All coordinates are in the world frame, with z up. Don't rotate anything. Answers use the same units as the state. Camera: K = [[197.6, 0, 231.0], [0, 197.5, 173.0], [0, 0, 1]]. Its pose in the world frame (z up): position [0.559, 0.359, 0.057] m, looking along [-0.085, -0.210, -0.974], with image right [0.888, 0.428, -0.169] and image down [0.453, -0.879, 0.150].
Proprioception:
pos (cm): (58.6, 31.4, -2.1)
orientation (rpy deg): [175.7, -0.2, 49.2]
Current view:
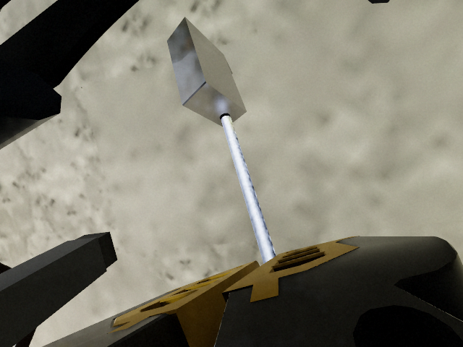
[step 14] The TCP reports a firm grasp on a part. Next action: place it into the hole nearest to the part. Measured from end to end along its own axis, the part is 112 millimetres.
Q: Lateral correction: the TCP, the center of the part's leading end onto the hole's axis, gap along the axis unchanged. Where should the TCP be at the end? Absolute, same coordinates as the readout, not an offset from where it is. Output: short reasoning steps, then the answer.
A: Now at (58.6, 31.4, -2.1)
Move by (0.1, -0.2, -0.4)
x: 58.6 + 0.1 = 58.7
y: 31.4 - 0.2 = 31.2
z: -2.1 - 0.4 = -2.5
=> (58.7, 31.2, -2.5)

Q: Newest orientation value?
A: [175.7, -0.2, 49.2]
